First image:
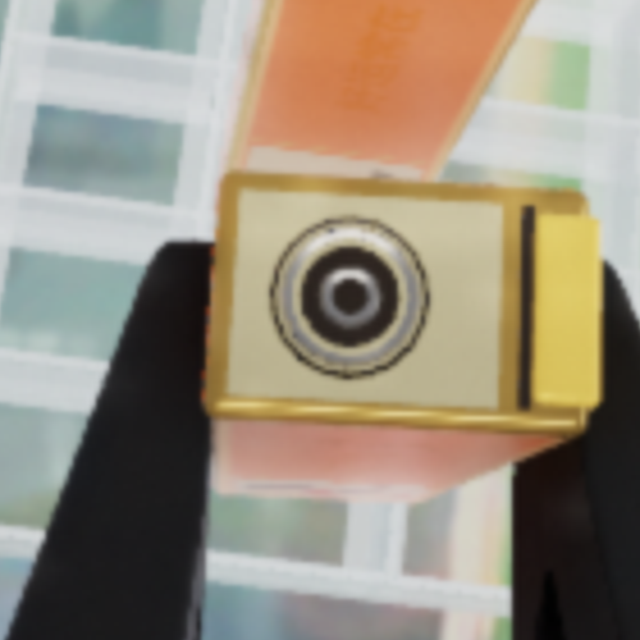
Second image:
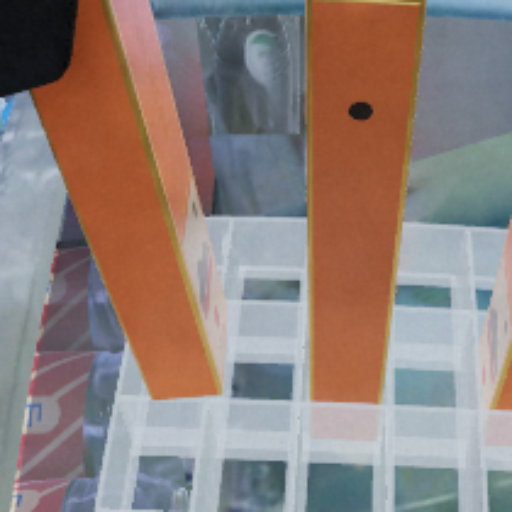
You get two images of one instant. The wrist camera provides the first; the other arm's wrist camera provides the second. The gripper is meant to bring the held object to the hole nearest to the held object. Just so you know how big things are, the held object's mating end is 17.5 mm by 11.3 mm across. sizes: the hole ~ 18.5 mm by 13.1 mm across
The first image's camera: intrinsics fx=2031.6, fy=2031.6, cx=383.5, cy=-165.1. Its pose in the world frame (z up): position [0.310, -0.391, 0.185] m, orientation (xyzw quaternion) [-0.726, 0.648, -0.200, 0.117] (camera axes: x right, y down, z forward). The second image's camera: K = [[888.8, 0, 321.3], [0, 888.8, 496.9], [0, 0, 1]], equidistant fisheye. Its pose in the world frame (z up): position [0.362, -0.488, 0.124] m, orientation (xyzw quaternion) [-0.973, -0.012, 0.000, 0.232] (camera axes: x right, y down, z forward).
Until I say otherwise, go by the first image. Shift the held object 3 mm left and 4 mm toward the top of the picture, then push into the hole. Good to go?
Not yet. That move goes the wrong way. Swing the held object's rear end 3.7° right and 5.3° toward the top of the picture, pivoting on its bottom. Roll it 3.8° clockwise, as seen from its rear end. Move the held object 3 mm left and 4 mm toward the bottom of the picture. Then push it straight in.
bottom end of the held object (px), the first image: [321, 428]
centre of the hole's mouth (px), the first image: [284, 475]
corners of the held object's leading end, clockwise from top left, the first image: [221, 353], [428, 364], [423, 504], [211, 494]
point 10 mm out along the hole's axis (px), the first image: [296, 457]
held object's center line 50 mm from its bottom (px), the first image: [359, 367]
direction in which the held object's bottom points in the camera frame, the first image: [-0.07, 0.35, 0.94]
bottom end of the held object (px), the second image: [190, 355]
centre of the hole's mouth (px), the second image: [169, 347]
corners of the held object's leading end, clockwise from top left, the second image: [160, 316], [229, 310], [224, 397], [150, 403]
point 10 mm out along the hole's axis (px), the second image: [160, 307]
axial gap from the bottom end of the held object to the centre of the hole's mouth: 1 mm
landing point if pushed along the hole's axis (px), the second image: [192, 360]
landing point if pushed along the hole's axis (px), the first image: [319, 431]
